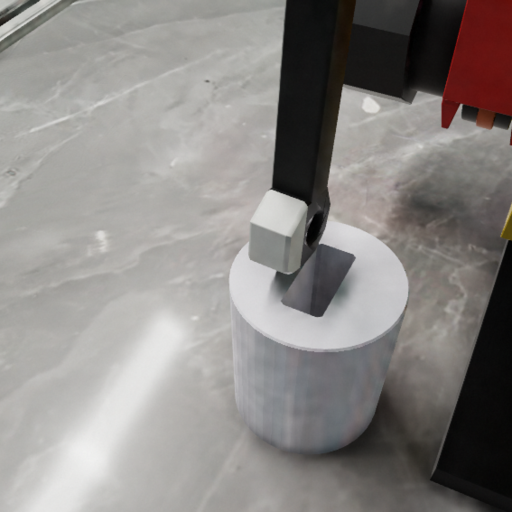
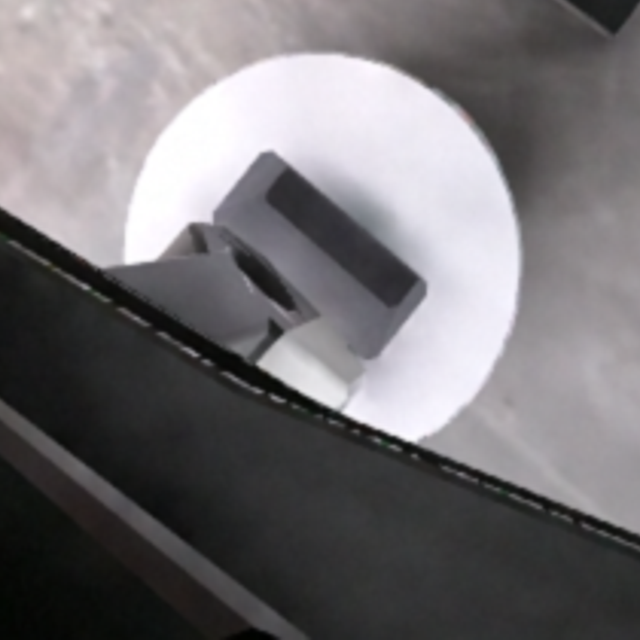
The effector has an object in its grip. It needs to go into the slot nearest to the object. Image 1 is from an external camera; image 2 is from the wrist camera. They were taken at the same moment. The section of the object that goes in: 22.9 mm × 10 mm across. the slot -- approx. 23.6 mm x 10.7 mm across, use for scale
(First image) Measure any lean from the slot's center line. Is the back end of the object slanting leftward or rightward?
It slants rightward.
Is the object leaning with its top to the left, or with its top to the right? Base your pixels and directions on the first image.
Top to the right
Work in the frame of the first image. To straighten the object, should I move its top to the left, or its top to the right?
Top to the left
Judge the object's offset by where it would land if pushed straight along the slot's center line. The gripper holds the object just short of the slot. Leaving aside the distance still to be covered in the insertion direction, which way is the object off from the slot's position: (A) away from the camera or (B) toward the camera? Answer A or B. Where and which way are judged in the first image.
A
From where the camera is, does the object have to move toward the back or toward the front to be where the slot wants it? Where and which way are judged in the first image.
front
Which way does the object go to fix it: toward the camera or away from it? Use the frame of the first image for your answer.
Toward the camera, 2.3 mm.
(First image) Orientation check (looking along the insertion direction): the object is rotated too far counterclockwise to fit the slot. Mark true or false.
False
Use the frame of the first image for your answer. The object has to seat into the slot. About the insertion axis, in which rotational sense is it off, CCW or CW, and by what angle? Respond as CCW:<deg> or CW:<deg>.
CW:2.6
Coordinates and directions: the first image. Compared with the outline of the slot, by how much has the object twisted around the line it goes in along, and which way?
Clockwise, 2.6°.
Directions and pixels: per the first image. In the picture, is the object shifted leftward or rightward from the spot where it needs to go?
It's shifted leftward.
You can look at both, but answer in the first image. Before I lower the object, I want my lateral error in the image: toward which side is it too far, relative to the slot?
The left.
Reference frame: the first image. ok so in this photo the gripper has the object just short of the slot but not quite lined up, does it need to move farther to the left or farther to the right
farther to the right
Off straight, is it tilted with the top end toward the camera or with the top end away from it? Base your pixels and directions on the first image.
Top away
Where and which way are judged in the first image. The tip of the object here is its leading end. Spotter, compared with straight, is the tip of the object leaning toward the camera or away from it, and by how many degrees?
Toward the camera, 5.6°
